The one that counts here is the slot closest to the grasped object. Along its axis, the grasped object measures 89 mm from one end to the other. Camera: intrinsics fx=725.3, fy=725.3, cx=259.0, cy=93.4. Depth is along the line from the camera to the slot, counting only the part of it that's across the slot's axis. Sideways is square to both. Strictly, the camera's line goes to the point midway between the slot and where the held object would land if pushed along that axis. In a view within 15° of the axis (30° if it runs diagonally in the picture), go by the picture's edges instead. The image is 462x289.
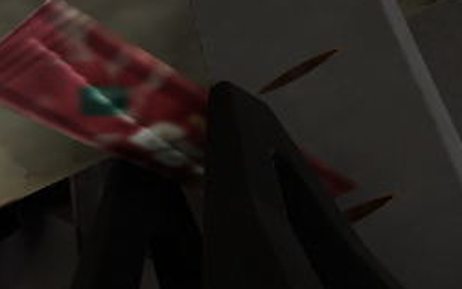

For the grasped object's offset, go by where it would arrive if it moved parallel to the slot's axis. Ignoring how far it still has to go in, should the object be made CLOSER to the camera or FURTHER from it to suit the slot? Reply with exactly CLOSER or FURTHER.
CLOSER
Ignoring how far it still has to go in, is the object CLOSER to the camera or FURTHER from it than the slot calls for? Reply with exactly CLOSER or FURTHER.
FURTHER
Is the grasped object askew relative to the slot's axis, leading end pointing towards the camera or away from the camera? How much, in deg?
Towards, 6°
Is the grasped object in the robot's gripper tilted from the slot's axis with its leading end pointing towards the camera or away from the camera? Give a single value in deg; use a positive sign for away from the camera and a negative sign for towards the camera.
-6
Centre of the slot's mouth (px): (345, 218)
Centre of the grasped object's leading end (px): (317, 206)
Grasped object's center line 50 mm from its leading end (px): (173, 131)
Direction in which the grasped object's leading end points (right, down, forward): [0.58, 0.38, 0.72]
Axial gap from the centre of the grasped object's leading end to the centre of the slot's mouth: 1.0 cm
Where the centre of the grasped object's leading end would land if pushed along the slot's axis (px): (335, 216)
